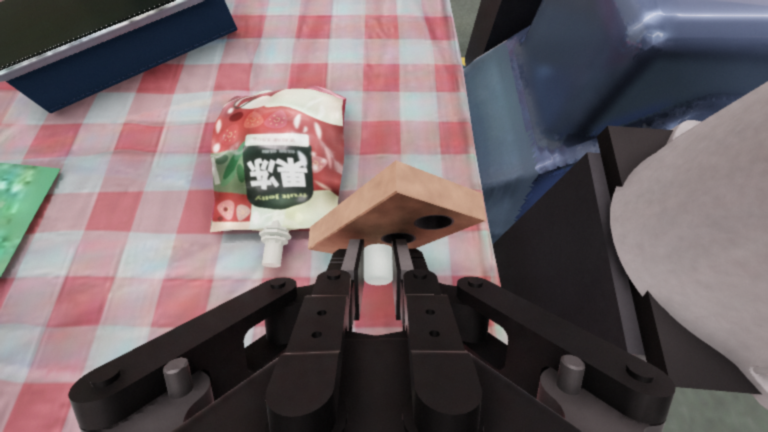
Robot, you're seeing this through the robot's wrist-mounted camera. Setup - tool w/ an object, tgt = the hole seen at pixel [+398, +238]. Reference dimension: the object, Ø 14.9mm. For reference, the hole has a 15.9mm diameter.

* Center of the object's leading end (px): [378, 249]
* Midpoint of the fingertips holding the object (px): [377, 263]
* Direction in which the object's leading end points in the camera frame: [0.00, -0.87, 0.49]
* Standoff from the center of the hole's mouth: 0.65 cm
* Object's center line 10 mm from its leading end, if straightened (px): [378, 269]
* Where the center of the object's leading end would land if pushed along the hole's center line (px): [378, 237]

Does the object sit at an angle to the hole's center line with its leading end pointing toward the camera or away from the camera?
Away

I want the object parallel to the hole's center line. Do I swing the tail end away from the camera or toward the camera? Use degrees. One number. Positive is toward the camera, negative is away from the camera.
-6

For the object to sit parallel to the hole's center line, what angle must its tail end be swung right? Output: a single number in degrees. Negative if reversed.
0

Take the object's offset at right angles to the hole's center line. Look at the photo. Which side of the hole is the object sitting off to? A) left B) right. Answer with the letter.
A

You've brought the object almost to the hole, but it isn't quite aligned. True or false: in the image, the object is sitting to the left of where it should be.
True
